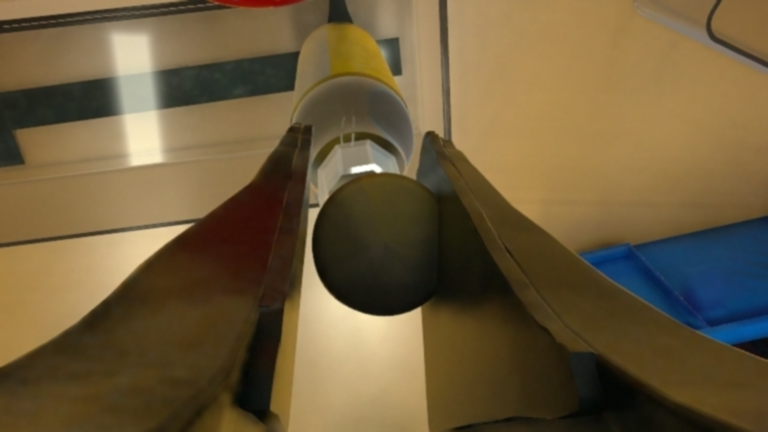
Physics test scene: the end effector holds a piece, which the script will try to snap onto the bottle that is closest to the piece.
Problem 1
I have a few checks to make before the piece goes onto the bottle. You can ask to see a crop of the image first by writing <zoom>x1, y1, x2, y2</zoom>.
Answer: <zoom>250, 110, 490, 350</zoom>
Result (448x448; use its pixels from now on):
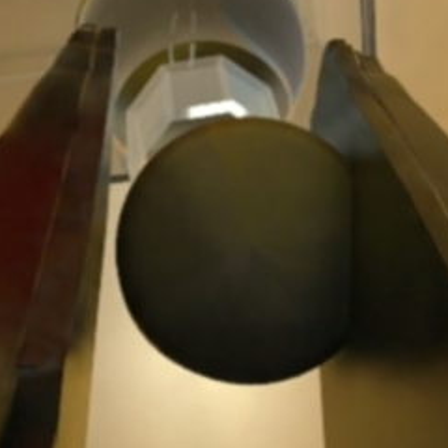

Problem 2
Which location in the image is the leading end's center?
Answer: (234, 262)

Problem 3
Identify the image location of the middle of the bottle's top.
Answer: (211, 178)

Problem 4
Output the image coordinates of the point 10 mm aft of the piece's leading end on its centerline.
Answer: (243, 254)

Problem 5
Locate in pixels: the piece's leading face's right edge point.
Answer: (346, 244)

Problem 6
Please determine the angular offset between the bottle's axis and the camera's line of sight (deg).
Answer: 27.3°

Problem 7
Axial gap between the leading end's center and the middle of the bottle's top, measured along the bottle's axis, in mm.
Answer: 12 mm

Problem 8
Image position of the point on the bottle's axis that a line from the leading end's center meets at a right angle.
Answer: (219, 226)

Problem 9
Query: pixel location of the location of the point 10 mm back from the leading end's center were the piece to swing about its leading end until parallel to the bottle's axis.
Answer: (243, 310)

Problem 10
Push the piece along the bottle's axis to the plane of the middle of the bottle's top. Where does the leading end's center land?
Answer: (225, 212)

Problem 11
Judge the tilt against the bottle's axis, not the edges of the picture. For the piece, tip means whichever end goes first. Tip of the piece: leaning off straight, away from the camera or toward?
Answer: Away

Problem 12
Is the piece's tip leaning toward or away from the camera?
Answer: It's leaning away from the camera.

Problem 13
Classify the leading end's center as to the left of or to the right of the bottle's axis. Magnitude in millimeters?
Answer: right, 1 mm

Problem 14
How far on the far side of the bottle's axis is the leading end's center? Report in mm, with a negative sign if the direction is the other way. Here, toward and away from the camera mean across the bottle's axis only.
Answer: 5

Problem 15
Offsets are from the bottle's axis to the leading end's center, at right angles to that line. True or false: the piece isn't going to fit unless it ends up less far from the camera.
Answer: True

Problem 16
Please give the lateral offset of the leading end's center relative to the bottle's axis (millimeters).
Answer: 5 mm
